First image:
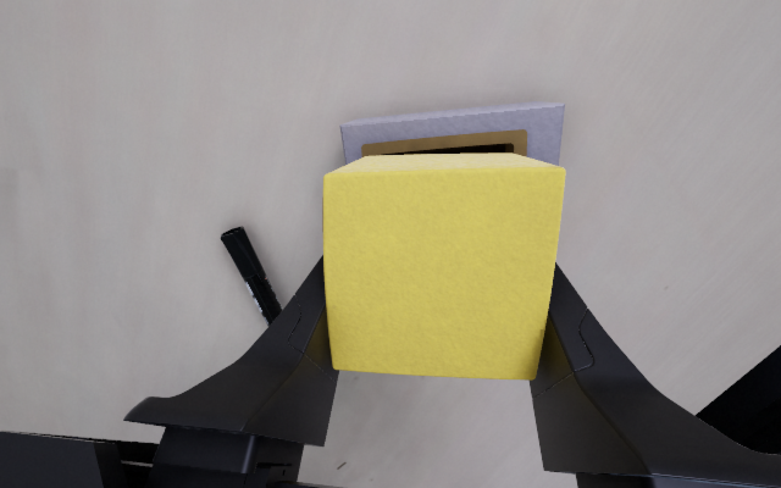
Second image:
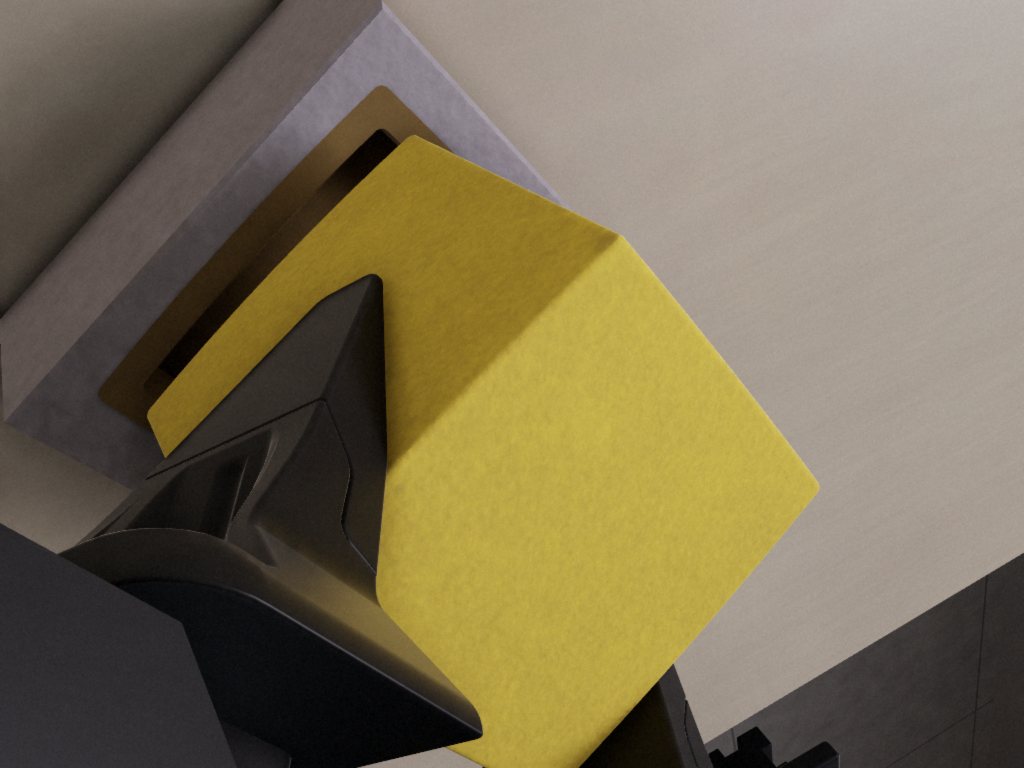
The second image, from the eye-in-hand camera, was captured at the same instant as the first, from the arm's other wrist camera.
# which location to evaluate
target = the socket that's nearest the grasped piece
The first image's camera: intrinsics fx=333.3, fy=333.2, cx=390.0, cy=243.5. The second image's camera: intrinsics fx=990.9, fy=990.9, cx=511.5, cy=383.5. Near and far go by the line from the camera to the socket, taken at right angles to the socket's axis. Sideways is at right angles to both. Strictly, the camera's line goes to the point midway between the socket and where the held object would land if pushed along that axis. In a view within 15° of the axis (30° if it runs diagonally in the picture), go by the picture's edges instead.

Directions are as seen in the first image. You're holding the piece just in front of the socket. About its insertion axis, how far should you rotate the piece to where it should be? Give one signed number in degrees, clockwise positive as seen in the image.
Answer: -3°
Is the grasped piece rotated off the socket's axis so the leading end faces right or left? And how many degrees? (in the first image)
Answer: 0 degrees
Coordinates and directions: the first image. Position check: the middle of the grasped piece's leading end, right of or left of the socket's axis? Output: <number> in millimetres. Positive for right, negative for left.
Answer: -4
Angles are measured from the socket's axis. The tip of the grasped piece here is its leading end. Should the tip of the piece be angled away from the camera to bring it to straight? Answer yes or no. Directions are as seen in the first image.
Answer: no
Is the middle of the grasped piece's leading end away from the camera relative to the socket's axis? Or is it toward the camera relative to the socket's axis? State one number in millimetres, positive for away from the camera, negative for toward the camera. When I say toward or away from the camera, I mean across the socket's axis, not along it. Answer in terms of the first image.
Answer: -1
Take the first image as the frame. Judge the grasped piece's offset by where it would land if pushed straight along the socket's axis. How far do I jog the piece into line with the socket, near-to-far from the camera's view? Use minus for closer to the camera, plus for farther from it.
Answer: +1 mm
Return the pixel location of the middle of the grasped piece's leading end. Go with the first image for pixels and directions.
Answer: [435, 226]
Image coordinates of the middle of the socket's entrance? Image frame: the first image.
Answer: [443, 214]
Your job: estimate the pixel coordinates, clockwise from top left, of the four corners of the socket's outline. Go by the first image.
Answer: [370, 154], [515, 142], [508, 269], [384, 273]
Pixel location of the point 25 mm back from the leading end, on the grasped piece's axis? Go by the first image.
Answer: [434, 245]
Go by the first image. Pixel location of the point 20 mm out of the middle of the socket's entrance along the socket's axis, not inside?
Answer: [444, 230]
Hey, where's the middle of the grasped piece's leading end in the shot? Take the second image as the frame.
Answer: [400, 379]
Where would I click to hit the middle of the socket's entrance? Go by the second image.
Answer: [381, 353]
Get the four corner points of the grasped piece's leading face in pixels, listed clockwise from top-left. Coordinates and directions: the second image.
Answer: [407, 122], [609, 354], [394, 589], [134, 412]
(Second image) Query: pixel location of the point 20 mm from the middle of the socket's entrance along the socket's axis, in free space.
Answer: [418, 403]
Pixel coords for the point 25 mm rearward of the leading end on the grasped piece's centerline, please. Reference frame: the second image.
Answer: [463, 441]
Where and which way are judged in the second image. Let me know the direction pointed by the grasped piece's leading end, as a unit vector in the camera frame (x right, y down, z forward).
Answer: [-0.48, -0.38, 0.79]
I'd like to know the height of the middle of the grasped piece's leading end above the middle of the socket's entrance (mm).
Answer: 17
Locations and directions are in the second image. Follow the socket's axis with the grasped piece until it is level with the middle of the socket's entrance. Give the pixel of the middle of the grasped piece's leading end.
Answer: [370, 339]
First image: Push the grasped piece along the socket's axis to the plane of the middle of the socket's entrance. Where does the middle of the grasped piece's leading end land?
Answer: [434, 213]
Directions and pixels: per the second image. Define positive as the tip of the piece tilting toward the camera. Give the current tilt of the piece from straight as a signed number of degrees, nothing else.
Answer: -2
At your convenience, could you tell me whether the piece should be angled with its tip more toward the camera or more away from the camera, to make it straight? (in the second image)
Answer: Toward
